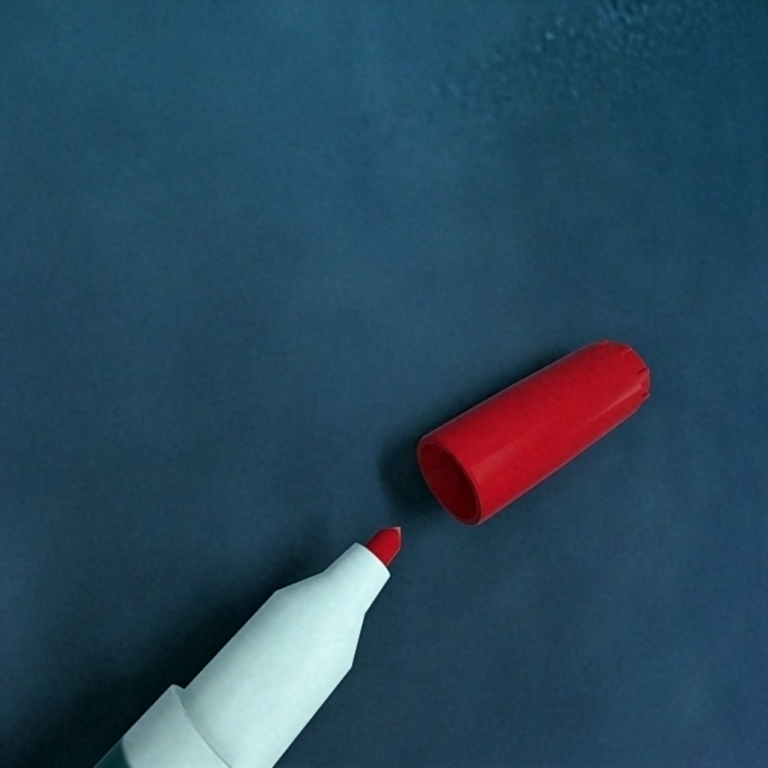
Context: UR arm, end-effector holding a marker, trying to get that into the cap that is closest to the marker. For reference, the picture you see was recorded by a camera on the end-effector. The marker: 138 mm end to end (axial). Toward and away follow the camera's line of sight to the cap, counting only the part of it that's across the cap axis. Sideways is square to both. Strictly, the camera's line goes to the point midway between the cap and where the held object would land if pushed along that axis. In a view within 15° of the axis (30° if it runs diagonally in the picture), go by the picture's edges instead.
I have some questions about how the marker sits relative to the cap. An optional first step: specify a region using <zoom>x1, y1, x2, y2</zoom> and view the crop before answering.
<zoom>190, 300, 640, 750</zoom>
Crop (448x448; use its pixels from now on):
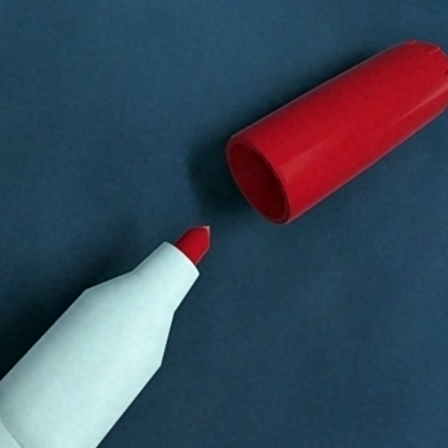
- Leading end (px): (209, 225)
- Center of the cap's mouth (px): (256, 180)
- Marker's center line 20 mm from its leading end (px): (114, 336)
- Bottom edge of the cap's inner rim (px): (280, 218)
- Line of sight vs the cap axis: 65.9 degrees
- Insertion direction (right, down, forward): [0.82, -0.42, 0.40]
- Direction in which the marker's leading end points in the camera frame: [0.65, -0.62, 0.44]
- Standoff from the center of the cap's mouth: 12.3 mm
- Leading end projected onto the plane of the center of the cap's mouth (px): (271, 185)
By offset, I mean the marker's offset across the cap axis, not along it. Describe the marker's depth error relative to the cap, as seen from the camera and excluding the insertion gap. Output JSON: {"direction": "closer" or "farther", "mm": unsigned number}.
{"direction": "closer", "mm": 4.2}
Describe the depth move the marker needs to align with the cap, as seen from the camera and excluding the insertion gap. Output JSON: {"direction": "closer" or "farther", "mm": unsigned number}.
{"direction": "farther", "mm": 4.2}
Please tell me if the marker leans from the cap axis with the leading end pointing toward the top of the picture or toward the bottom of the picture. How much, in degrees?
Up, 15.4 degrees
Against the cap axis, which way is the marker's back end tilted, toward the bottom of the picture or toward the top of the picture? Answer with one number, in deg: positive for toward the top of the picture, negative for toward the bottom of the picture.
-15.4
